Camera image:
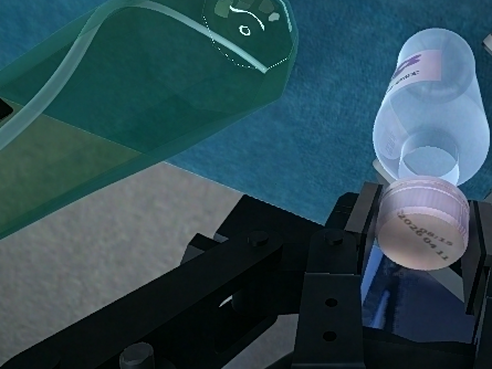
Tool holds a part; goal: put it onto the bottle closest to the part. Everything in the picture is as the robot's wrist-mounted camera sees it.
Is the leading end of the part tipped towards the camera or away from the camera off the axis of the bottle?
towards

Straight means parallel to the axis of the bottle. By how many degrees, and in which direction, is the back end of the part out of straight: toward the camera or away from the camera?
10.7°, away from the camera

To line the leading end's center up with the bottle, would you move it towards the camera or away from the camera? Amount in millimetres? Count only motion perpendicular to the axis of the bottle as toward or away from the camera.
towards, 1.7 mm

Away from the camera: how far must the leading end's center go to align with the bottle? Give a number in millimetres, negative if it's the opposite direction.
-1.7
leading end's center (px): (424, 208)
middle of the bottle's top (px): (428, 173)
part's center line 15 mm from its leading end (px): (420, 239)
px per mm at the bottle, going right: 2.4
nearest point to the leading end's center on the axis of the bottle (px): (425, 204)
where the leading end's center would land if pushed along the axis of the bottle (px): (428, 176)
